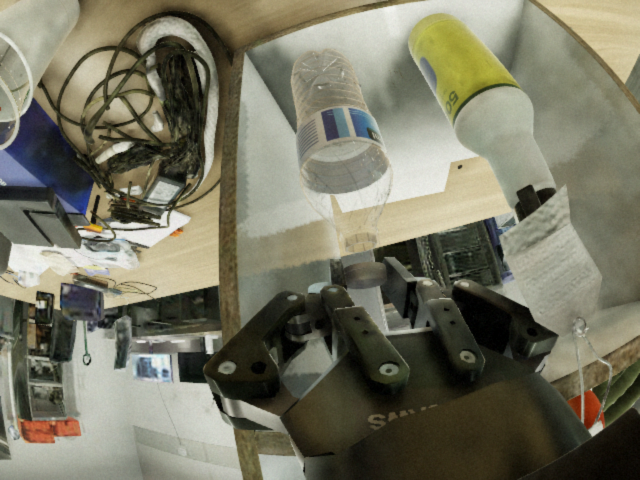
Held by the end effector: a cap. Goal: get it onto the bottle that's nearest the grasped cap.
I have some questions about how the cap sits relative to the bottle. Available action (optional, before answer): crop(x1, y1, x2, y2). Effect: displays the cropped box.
crop(310, 200, 410, 300)
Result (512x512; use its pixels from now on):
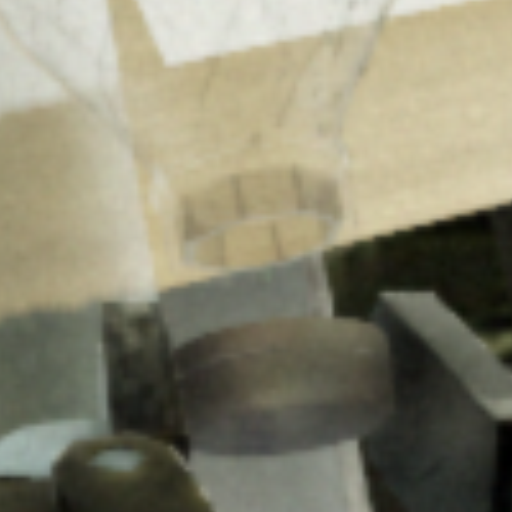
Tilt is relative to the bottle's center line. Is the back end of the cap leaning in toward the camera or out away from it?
toward
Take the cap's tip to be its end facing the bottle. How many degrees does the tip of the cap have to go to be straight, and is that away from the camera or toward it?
2°, toward the camera
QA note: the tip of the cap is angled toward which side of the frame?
Right
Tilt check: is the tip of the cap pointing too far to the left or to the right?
right
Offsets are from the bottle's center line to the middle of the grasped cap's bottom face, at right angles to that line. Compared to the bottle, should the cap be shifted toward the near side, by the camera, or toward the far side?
Toward the far side, 5.9 mm.
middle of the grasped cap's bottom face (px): (274, 353)
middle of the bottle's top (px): (262, 243)
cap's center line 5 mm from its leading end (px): (279, 394)
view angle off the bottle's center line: 71 degrees
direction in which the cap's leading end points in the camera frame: [-0.07, -0.92, 0.40]
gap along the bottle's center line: 15.5 mm
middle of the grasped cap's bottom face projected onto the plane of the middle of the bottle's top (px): (250, 229)
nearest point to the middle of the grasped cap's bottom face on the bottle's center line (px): (286, 363)
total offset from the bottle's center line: 6.0 mm
